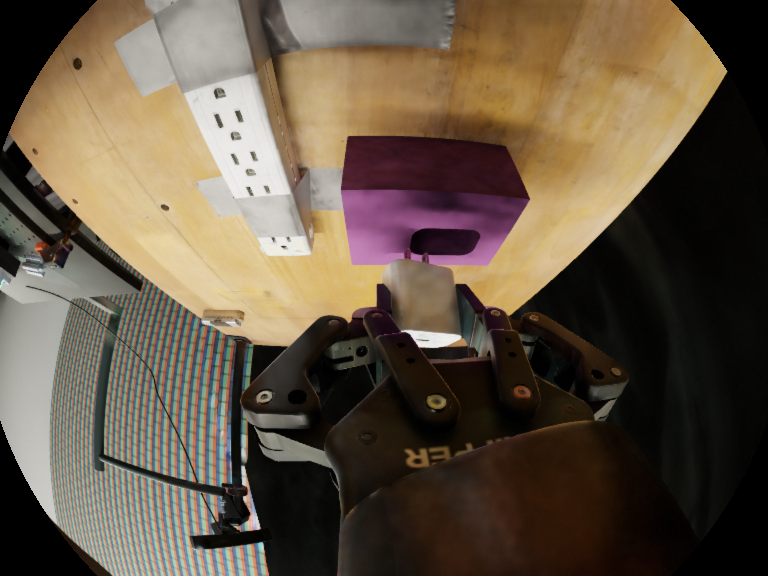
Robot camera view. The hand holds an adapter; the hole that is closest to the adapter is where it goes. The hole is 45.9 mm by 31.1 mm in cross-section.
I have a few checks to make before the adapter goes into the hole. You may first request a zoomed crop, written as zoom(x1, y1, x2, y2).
zoom(290, 180, 510, 400)
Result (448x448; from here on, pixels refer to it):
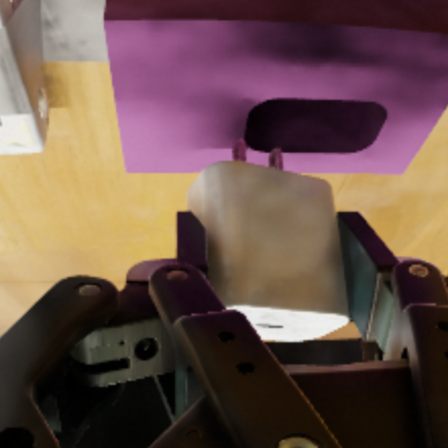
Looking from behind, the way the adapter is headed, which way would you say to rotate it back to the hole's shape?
Counterclockwise.
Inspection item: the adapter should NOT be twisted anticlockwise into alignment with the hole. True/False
False
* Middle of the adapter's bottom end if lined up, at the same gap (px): x=318, y=149
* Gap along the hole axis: 8.2 mm
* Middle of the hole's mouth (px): x=315, y=128
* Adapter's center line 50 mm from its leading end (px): x=268, y=299
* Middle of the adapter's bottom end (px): x=256, y=146
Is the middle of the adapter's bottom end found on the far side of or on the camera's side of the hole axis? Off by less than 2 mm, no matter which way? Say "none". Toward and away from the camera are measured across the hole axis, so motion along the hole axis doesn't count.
Camera's side
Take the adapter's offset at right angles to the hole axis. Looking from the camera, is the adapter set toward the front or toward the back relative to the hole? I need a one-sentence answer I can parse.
It is set toward the front.
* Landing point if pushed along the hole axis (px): x=254, y=124
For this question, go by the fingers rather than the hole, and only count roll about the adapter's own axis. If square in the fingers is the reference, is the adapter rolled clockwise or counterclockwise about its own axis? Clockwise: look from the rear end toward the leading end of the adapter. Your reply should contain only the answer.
Clockwise
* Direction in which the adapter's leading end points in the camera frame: [-0.01, -0.89, 0.45]
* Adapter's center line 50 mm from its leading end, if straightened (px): x=268, y=301
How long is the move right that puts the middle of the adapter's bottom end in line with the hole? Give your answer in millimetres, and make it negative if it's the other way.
+19.4
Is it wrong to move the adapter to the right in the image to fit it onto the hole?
No
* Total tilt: 1°
